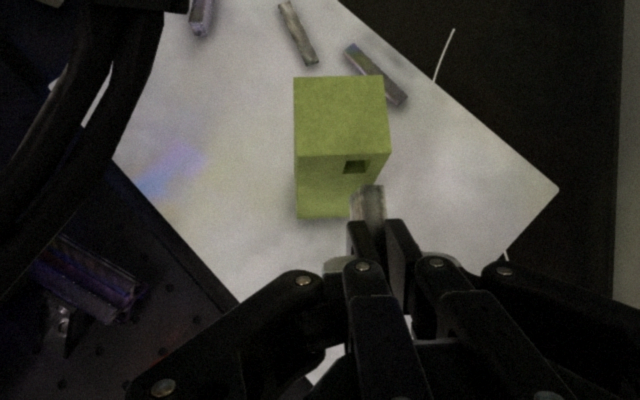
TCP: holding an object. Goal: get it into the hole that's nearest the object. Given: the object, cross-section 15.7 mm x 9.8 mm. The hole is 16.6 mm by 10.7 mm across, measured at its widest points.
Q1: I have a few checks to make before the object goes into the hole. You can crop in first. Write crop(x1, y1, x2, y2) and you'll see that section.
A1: crop(330, 150, 440, 260)
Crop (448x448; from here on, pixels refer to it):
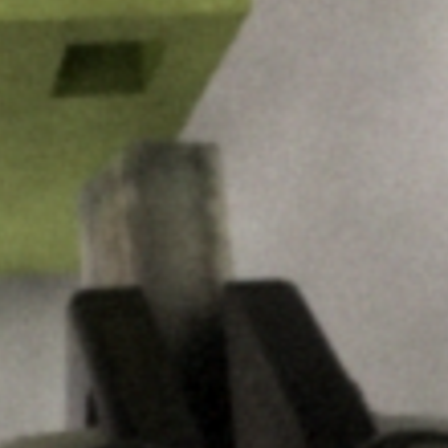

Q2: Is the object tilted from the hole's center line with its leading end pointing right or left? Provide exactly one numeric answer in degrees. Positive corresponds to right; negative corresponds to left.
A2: 0

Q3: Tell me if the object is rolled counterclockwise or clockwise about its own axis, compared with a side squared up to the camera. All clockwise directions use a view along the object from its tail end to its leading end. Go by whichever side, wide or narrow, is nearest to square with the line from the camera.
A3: clockwise

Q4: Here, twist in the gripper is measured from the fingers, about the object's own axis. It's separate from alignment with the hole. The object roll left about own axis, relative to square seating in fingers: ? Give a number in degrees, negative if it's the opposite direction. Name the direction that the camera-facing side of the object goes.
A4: -17

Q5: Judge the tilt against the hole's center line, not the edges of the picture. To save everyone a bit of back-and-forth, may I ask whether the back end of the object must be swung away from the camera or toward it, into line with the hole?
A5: Away

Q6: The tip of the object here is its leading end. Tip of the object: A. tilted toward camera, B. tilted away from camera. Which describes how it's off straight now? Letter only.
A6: B

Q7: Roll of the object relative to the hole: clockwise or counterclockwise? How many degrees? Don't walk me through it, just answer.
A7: clockwise, 15°

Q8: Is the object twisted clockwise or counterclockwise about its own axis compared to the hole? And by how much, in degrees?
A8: clockwise, 15°

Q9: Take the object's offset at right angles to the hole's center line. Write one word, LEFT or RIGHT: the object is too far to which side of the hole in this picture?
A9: RIGHT

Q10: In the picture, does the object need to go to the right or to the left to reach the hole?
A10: It needs to go to the left.
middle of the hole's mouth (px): (107, 69)
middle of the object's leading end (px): (145, 165)
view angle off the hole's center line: 70°
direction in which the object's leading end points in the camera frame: [-0.05, -0.93, 0.35]
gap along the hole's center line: 10 mm
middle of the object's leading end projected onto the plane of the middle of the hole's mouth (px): (136, 77)
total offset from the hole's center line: 4 mm
